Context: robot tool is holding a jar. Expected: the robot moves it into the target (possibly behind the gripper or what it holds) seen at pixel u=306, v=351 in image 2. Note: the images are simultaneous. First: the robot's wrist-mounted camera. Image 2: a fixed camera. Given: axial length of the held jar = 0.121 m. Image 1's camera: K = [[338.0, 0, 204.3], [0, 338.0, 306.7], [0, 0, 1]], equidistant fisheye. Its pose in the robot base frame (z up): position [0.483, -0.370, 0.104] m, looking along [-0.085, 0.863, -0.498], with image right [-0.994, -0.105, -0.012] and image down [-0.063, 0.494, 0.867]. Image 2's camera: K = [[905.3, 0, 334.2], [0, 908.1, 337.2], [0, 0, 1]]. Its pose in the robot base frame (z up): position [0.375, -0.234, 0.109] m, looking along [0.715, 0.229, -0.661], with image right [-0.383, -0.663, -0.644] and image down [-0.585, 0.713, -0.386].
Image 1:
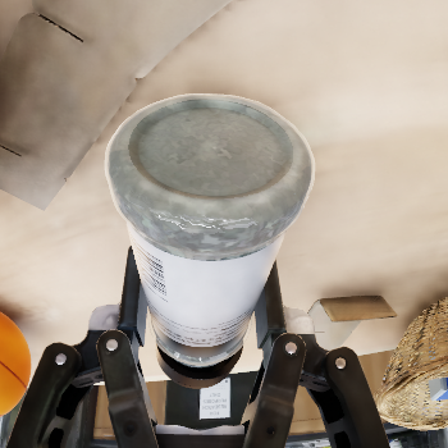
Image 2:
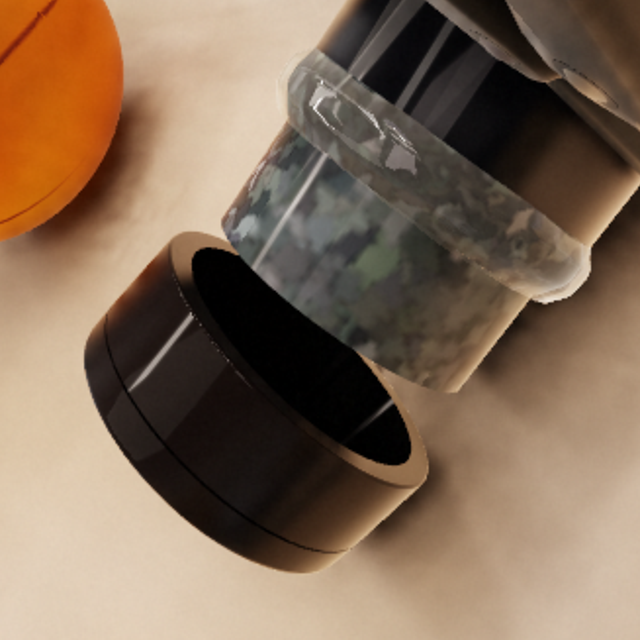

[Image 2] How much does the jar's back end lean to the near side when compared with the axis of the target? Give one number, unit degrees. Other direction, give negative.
-1
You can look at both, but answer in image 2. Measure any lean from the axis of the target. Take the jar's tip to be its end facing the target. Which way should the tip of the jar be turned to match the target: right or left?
Left
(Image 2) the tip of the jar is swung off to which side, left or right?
right
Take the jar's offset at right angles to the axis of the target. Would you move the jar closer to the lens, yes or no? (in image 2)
Yes
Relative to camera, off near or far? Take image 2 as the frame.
Far
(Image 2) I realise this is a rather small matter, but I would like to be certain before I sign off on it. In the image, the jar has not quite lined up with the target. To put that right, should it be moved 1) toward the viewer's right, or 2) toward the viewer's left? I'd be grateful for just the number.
1
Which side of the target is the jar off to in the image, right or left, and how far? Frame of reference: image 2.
Left, 1.4 mm
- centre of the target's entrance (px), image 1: [200, 337]
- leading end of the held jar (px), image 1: [199, 330]
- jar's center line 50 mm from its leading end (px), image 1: [202, 286]
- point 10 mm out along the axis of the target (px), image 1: [203, 329]
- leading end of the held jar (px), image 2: [343, 300]
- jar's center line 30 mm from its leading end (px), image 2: [470, 123]
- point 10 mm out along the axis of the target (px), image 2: [354, 303]
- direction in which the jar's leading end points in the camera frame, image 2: [-0.57, 0.78, 0.25]
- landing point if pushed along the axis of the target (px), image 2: [301, 343]
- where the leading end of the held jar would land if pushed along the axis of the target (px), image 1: [197, 337]
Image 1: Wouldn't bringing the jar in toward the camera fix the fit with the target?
No
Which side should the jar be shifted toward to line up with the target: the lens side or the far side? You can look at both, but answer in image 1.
the far side
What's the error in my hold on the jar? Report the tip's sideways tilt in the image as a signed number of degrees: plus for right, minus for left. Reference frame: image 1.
5°
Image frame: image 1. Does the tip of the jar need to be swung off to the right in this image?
No.
